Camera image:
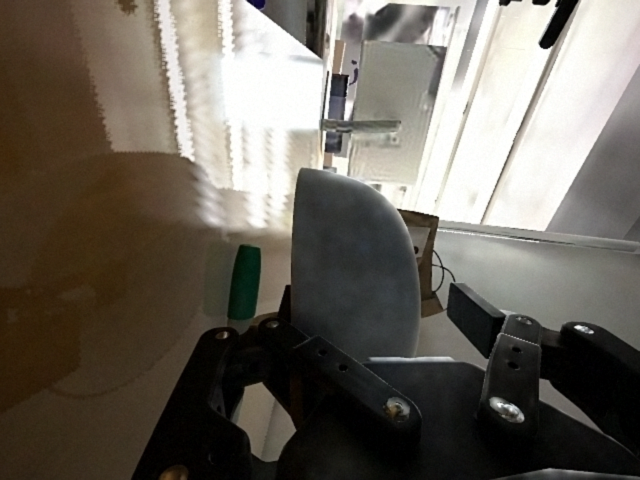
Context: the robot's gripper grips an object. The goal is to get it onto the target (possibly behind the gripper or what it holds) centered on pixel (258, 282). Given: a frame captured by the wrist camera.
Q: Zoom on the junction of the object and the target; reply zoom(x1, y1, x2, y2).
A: zoom(190, 20, 580, 410)
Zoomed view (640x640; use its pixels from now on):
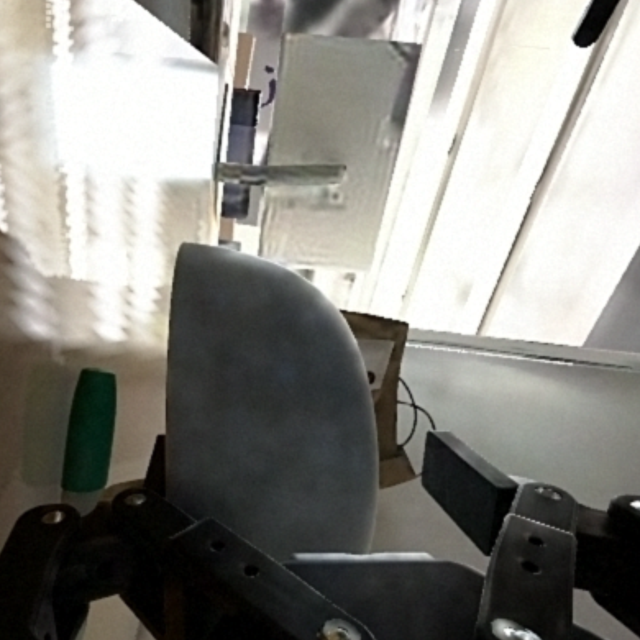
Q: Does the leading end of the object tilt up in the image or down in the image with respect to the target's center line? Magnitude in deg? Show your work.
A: Leading end at x=187, y=442
50 mm back along its center line: x=297, y=441
If it were straight, that would be at x=297, y=456
The difference has a component of 15.2 px up in the image
At about 2.26 px/mm, that's 15.2 / 2.26 = 6.7 mm
Its back end leans asin(6.7 / 50) = 8° that way, so its leading end points down in the image
Answer: 8° down
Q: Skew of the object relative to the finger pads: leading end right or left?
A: left
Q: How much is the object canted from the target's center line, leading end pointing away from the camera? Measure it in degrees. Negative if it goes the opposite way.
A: -1
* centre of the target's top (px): x=111, y=431
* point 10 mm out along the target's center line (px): x=133, y=434
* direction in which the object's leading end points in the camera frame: [-1.00, 0.01, 0.01]
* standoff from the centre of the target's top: 34.6 mm
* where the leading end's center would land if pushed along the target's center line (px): x=112, y=432
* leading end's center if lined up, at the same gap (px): x=187, y=441
